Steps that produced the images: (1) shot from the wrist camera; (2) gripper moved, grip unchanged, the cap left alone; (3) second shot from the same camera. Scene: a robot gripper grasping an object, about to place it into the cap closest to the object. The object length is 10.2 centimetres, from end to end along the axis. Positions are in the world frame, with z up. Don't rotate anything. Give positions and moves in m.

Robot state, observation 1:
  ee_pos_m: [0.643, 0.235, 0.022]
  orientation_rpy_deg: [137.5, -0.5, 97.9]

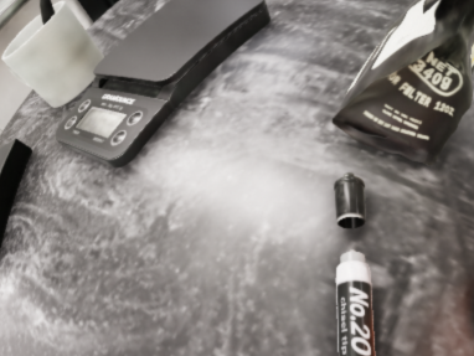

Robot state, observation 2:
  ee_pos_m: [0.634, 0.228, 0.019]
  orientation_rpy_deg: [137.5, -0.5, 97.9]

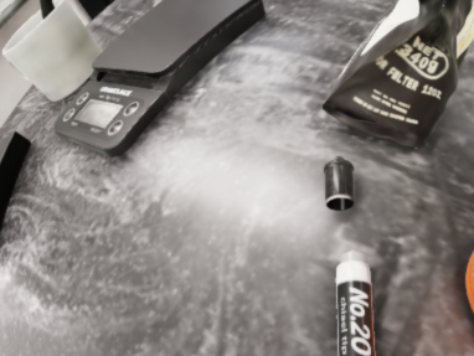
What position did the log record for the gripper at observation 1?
[0.643, 0.235, 0.022]
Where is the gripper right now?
[0.634, 0.228, 0.019]
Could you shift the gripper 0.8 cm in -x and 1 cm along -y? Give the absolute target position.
[0.626, 0.218, 0.019]
